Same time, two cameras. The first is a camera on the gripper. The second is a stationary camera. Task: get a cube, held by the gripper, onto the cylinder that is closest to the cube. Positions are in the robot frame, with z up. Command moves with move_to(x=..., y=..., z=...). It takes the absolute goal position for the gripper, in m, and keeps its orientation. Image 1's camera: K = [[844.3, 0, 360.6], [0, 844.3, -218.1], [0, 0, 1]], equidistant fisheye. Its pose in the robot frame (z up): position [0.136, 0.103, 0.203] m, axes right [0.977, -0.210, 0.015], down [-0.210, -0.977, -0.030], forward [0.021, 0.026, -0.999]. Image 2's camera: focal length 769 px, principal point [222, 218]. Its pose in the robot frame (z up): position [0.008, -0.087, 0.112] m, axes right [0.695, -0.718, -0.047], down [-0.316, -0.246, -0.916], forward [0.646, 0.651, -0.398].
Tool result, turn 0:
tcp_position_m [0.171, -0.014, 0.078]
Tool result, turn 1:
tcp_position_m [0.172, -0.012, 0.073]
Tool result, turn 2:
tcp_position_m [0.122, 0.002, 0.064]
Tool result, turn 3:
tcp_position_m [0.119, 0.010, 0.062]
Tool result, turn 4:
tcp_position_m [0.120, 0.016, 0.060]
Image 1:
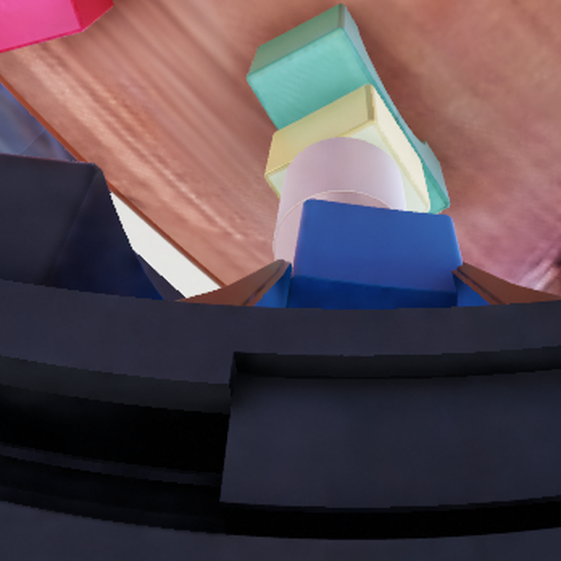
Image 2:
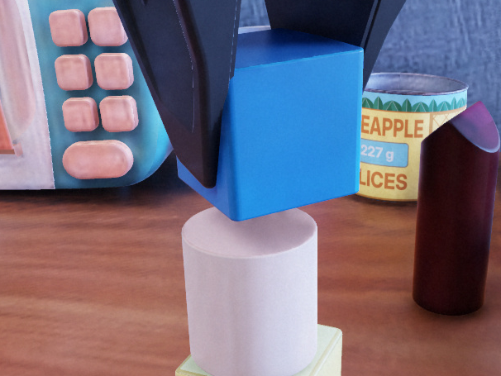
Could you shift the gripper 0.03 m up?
move_to(x=0.120, y=0.016, z=0.090)
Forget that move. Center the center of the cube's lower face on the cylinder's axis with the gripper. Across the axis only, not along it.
move_to(x=0.115, y=0.017, z=0.060)
